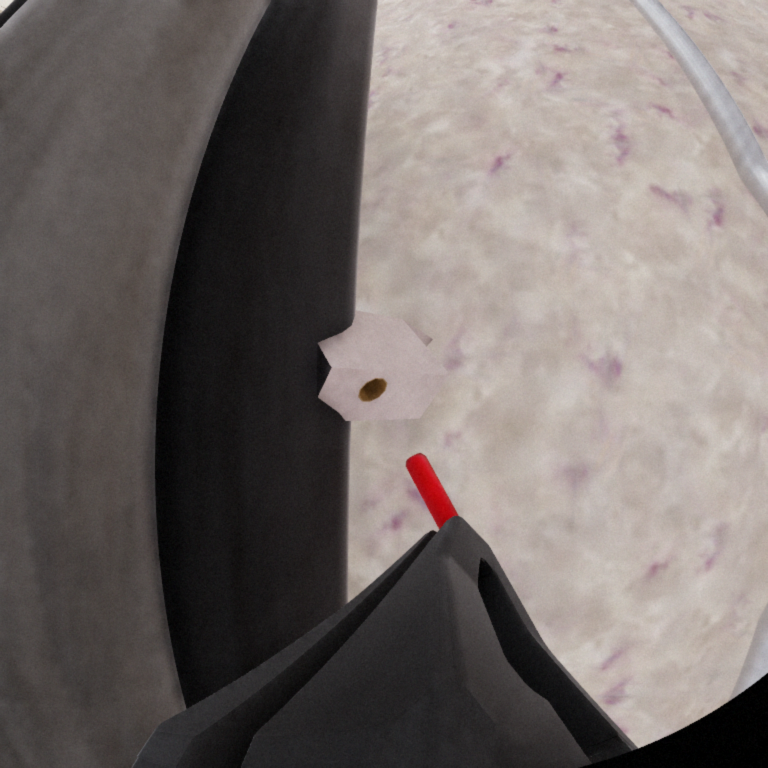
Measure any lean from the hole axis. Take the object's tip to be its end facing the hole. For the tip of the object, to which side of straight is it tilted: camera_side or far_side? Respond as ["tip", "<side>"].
["tip", "camera_side"]
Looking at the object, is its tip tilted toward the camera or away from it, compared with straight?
toward
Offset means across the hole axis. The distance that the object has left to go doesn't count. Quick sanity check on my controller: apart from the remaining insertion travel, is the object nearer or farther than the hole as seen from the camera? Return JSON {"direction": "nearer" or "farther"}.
{"direction": "farther"}
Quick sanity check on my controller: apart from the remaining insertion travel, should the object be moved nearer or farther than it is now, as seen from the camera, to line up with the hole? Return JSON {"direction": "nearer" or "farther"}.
{"direction": "nearer"}
